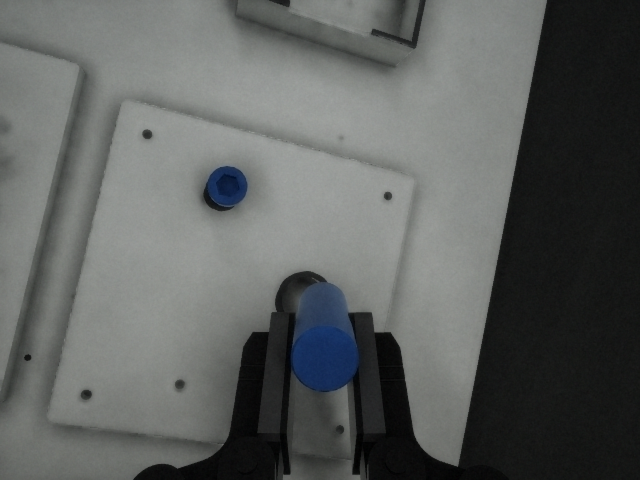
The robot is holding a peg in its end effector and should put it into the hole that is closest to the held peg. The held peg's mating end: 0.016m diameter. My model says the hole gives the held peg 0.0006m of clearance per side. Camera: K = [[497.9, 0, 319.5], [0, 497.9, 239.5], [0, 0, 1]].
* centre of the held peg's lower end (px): x=322, y=305
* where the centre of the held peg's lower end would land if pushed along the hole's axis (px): x=310, y=299
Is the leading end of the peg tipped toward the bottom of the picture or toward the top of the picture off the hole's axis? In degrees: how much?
up, 8°
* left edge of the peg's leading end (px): x=298, y=304
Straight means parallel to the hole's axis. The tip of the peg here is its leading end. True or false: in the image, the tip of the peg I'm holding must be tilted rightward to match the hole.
False
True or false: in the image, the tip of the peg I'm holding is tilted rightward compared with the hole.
True
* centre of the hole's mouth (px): x=305, y=300
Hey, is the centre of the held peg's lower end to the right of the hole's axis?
yes
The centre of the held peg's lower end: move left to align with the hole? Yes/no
yes
